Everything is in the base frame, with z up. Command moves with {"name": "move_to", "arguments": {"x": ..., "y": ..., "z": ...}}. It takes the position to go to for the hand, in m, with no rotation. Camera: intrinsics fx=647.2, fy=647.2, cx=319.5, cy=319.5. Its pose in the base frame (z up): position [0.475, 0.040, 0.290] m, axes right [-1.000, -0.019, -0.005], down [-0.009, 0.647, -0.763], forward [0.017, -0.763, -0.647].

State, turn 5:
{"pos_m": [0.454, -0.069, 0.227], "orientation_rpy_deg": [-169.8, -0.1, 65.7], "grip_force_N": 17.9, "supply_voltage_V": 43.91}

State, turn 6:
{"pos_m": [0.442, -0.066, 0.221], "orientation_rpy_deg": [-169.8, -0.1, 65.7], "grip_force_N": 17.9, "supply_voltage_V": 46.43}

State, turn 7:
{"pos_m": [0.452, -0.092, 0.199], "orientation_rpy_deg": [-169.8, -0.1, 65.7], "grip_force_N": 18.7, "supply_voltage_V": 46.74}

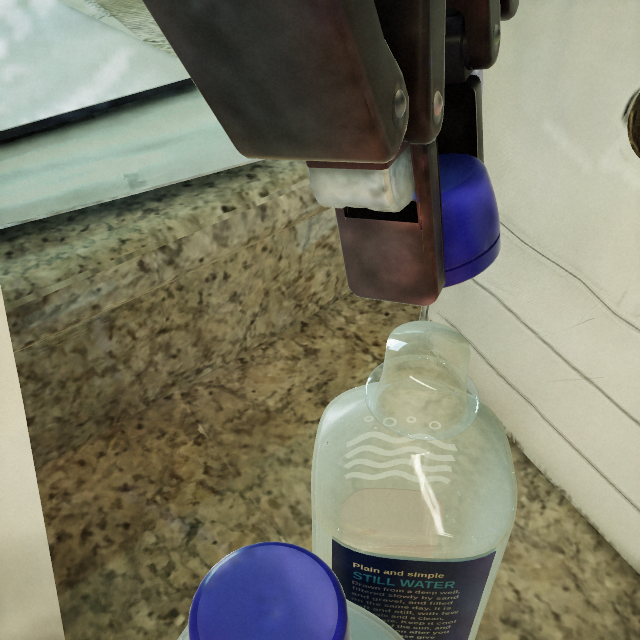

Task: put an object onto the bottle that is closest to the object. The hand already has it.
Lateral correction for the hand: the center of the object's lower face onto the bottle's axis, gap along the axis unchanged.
{"name": "move_to", "arguments": {"x": 0.452, "y": -0.093, "z": 0.199}}

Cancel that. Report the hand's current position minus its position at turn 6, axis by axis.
[0.010, -0.026, -0.022]
